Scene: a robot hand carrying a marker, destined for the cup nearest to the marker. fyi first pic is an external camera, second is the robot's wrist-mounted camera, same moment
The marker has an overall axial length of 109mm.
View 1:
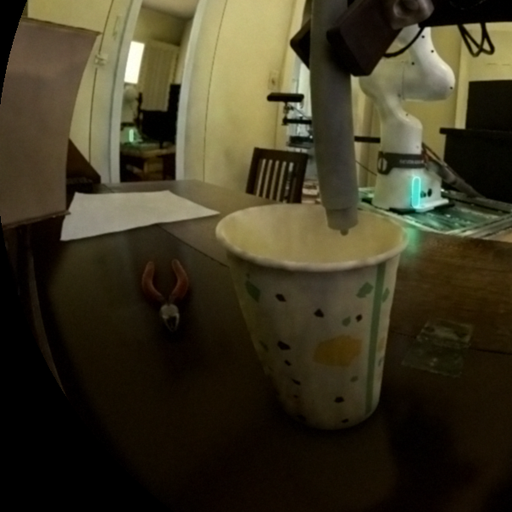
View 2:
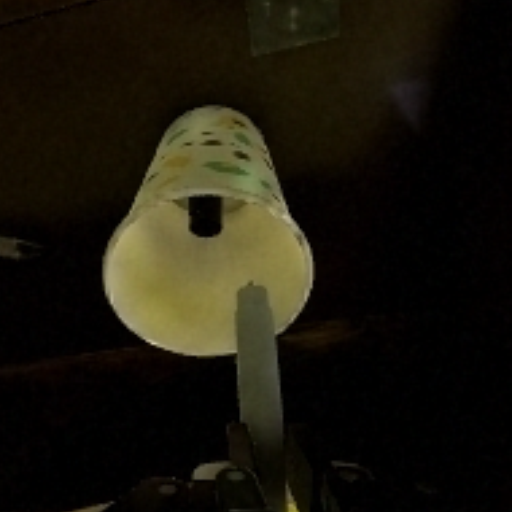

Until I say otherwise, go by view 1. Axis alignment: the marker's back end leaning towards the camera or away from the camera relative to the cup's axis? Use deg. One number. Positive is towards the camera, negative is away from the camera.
11

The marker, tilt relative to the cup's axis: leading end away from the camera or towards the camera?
away

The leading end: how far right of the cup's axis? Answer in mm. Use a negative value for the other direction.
14.6

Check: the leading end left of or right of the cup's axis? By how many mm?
right, 14.6 mm

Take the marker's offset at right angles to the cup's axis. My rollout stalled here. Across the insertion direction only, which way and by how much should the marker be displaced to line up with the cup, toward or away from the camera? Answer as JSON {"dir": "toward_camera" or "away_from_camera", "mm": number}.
{"dir": "away_from_camera", "mm": 11.1}

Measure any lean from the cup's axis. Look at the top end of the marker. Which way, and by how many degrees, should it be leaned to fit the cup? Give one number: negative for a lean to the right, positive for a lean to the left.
-9°

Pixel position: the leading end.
(344, 235)

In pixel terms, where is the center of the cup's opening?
(312, 227)

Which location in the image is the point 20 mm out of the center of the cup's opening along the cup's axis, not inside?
(312, 183)

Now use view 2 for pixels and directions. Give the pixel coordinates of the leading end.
(251, 281)

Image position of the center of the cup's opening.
(208, 286)

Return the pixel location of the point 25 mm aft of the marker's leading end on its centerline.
(254, 333)

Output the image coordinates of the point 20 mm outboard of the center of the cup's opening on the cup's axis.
(207, 319)

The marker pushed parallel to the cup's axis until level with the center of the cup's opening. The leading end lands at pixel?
(251, 281)

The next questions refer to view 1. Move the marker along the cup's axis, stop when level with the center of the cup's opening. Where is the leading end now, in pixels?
(344, 235)

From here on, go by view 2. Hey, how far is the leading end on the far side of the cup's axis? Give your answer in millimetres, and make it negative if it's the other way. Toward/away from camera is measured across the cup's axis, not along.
-1.9
